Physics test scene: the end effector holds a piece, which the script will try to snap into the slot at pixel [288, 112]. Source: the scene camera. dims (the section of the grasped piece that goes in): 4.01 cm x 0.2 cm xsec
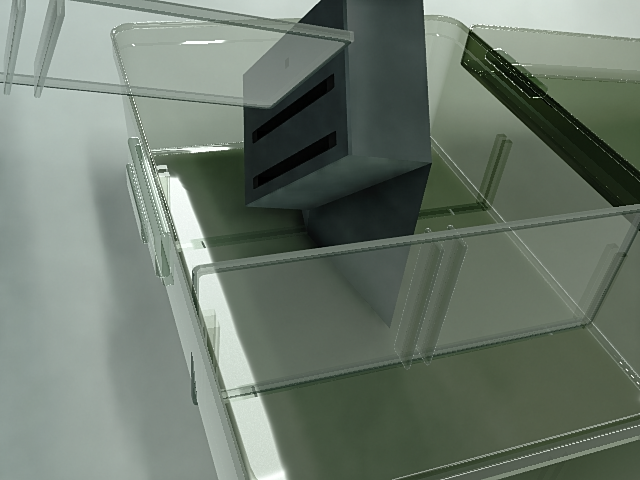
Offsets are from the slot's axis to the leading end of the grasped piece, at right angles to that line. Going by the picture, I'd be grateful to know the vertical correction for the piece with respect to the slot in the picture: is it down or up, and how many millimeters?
Down, 8.8 mm
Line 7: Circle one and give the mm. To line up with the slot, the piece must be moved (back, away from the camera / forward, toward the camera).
Back, away from the camera, 19.4 mm
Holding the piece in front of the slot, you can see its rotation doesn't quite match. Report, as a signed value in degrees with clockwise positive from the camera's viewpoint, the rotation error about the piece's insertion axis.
-1.6 degrees
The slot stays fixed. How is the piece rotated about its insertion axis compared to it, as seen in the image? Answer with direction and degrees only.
counterclockwise 1.6 degrees
